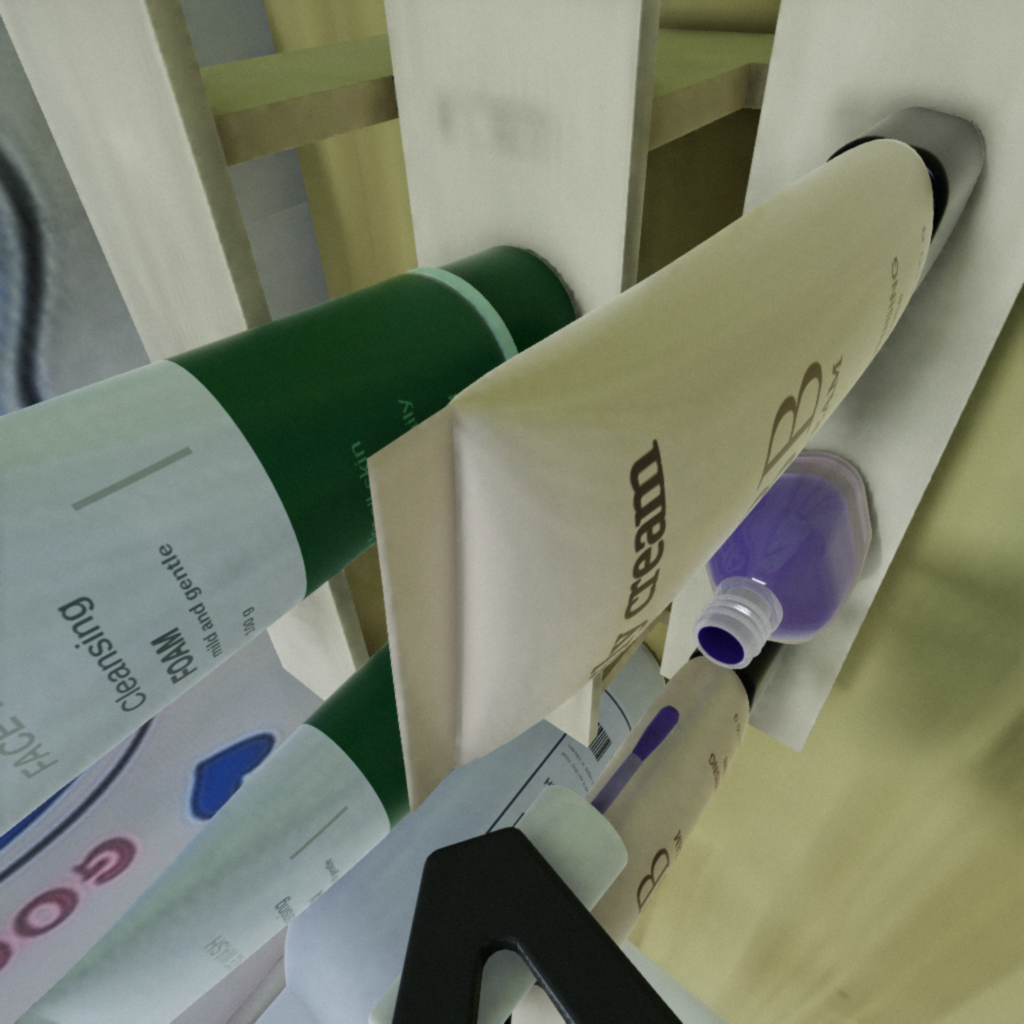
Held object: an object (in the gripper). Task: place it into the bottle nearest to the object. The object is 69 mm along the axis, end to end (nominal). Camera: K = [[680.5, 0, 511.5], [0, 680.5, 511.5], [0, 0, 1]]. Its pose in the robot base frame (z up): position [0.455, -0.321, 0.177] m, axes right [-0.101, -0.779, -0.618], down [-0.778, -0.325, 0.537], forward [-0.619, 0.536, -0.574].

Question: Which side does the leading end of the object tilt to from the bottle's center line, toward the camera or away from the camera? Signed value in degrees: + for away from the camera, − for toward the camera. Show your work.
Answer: If it were straight, the object would be seen about 58° from end-on
It's seen about 59° from end-on
Its tail end leans 59 - 58 = 1° away from the camera, so its leading end points toward the camera
Answer: -1
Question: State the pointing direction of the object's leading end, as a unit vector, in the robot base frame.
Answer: [0.00, -0.05, -1.00]
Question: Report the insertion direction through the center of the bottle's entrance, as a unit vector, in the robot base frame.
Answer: [0.00, 0.00, -1.00]
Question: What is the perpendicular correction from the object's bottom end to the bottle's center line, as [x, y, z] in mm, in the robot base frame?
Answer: [7.8, -2.7, 0.0]
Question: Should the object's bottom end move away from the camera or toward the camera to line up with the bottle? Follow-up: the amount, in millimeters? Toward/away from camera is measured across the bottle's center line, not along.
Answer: toward, 8.3 mm
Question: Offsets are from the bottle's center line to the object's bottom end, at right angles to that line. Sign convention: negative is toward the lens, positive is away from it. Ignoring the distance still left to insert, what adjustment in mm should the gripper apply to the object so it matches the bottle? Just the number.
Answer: -8.3
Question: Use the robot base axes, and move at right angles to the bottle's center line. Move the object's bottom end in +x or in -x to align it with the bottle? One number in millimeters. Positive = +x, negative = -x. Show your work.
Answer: Move right ≈ 0.4 mm, along [-0.28, -0.96, 0.00]
Move away from the camera ≈ -8.3 mm, along [-0.96, 0.28, 0.00]
x: 0.4 × -0.28 + -8.3 × -0.96 = 7.9 mm
Answer: 7.9
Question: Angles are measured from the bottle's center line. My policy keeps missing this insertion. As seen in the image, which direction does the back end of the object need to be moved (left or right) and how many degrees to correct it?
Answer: Right, 3 degrees
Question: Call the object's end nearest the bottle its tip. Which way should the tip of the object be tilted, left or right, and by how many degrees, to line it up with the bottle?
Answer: Left, 3 degrees
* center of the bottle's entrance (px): x=720, y=645
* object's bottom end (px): x=672, y=711
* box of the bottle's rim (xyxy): [698, 627, 743, 664]
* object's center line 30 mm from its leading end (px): x=576, y=835
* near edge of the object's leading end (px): x=676, y=706
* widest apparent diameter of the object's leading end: 22 px
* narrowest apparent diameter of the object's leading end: 11 px
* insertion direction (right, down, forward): [0.62, -0.54, 0.57]
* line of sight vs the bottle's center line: 52°
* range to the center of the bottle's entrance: 13.7 cm
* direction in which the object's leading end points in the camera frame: [0.66, -0.52, 0.55]
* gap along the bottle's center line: 12.7 mm
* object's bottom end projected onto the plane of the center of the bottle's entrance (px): x=703, y=665
